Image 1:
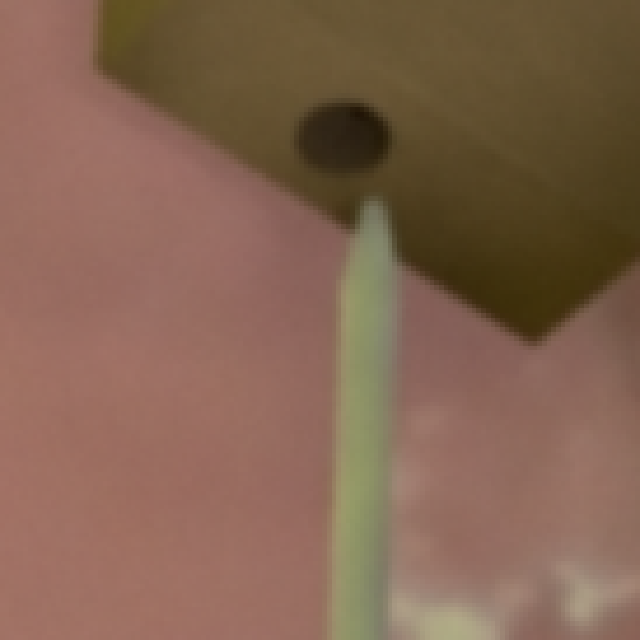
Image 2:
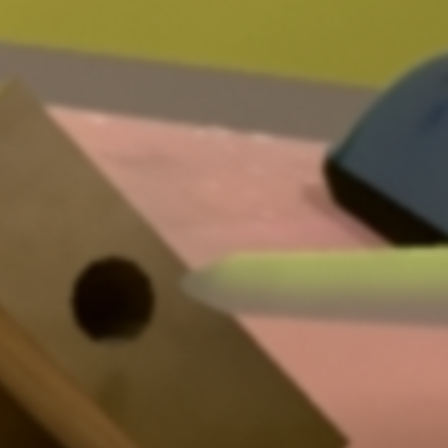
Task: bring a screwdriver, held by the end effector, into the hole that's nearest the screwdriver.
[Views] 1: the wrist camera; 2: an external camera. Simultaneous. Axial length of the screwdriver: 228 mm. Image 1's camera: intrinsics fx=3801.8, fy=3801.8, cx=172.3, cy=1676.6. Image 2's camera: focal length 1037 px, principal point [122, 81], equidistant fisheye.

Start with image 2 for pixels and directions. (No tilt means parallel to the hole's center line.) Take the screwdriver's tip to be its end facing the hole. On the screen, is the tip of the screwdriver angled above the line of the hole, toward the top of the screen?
Yes
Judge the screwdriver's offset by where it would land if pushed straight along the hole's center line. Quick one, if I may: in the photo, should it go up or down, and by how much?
Down, 1 mm
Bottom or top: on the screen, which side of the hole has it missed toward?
top
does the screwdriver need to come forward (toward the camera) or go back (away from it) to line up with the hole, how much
forward, 3 mm
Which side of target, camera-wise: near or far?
Far.
